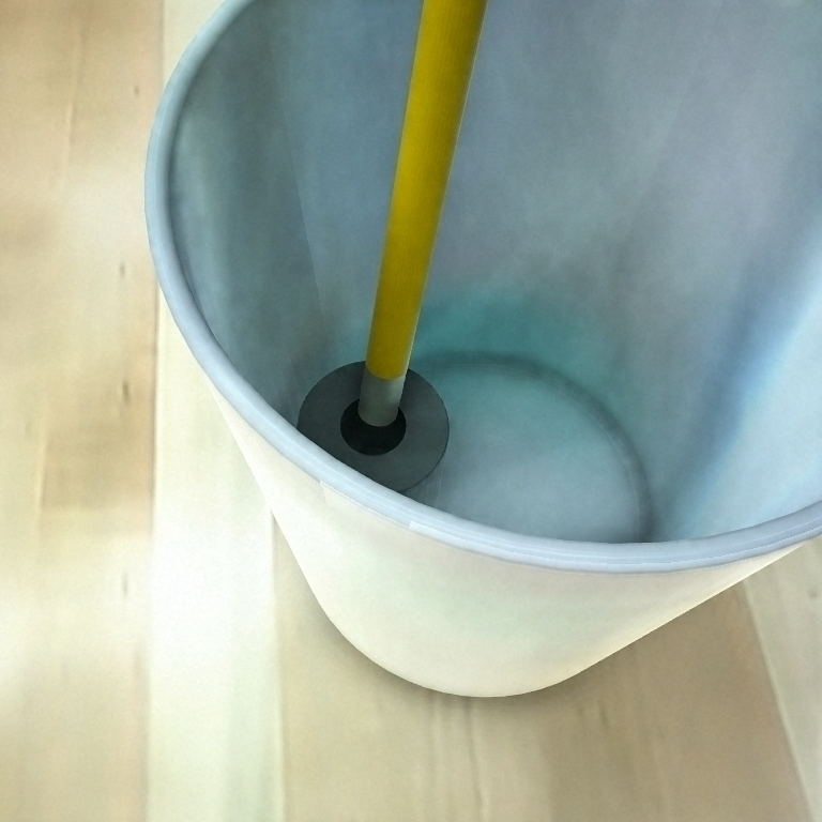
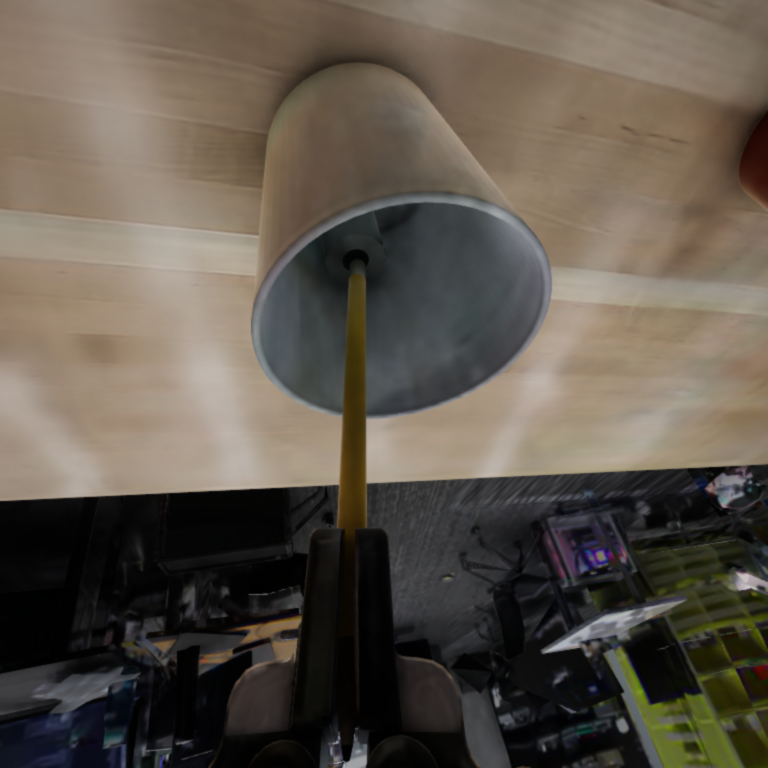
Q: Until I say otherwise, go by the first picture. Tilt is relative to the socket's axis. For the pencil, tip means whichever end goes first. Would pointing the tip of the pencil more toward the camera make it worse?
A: Yes

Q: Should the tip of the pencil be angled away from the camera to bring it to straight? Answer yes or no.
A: yes

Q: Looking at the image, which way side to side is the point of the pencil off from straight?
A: Left

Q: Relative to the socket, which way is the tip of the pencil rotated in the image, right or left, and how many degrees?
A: Left, 6 degrees

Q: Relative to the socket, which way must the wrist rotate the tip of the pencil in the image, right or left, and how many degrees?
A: Right, 6 degrees
